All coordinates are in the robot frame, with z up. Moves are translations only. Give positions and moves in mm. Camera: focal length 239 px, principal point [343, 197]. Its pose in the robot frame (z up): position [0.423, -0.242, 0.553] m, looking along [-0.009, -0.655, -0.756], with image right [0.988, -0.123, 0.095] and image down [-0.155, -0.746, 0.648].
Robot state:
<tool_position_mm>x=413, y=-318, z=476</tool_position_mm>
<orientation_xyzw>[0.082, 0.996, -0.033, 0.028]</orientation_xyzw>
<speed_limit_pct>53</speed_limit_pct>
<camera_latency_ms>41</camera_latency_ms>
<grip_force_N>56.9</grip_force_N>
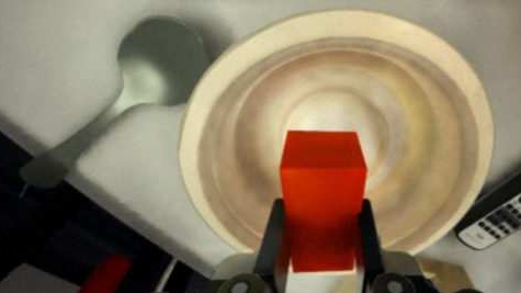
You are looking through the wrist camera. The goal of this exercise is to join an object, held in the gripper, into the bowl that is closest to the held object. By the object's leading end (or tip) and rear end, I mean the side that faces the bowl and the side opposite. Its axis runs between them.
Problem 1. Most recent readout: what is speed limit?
53%
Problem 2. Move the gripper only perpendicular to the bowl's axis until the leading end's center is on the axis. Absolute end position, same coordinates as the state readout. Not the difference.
x=423, y=-327, z=476
